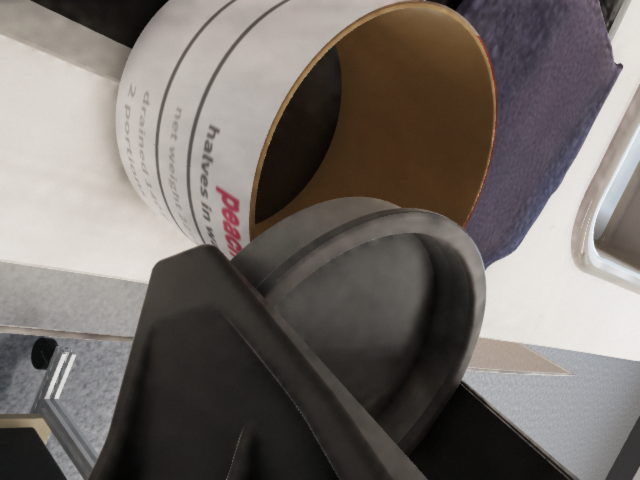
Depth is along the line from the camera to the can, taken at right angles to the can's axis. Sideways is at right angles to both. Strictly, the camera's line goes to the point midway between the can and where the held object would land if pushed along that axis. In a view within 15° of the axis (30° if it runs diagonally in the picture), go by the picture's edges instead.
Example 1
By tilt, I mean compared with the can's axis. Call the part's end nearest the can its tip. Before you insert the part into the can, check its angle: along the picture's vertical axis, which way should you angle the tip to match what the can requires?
Down
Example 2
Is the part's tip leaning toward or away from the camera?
It's leaning away from the camera.
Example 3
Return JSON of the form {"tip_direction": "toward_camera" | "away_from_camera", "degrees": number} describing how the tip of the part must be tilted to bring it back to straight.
{"tip_direction": "toward_camera", "degrees": 2}
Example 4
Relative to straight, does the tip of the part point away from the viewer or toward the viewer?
away
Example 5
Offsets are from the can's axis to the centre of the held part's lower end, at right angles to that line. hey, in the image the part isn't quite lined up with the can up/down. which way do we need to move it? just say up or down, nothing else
up
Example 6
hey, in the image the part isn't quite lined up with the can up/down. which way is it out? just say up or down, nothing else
down
